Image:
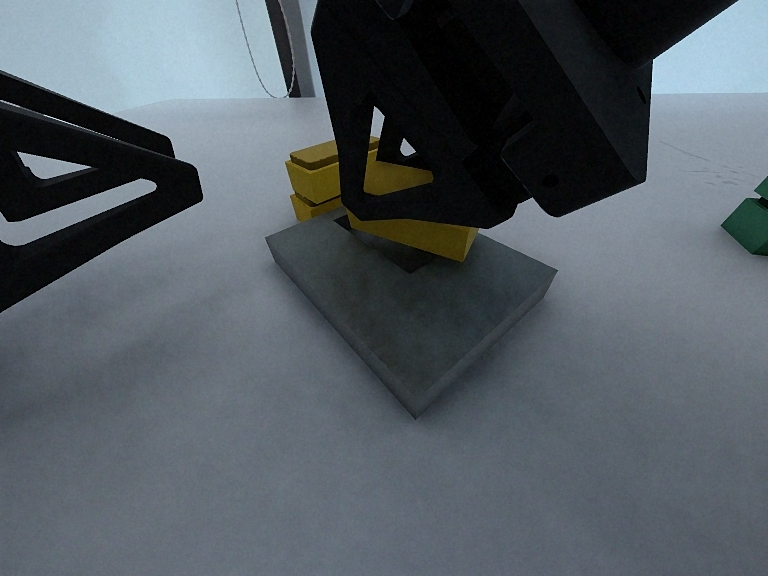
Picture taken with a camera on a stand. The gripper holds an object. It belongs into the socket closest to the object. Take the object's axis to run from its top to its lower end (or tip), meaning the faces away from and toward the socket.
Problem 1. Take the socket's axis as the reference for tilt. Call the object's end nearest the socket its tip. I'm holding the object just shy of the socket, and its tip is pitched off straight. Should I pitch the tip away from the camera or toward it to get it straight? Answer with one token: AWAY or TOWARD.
TOWARD
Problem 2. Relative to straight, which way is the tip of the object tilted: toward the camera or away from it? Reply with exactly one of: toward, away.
away
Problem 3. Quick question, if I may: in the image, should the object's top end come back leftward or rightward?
It should come back 3° rightward.
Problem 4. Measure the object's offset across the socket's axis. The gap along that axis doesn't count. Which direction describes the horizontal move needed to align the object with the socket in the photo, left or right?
Left
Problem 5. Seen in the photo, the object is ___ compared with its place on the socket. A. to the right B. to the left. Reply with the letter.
A
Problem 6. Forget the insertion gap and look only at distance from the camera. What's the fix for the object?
Move it away from the camera.
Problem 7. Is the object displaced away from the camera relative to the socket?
No
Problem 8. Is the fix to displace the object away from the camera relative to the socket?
Yes
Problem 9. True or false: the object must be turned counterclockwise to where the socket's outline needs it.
False
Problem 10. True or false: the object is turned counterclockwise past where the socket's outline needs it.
True
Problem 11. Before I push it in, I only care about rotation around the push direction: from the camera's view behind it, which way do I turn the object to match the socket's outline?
Clockwise
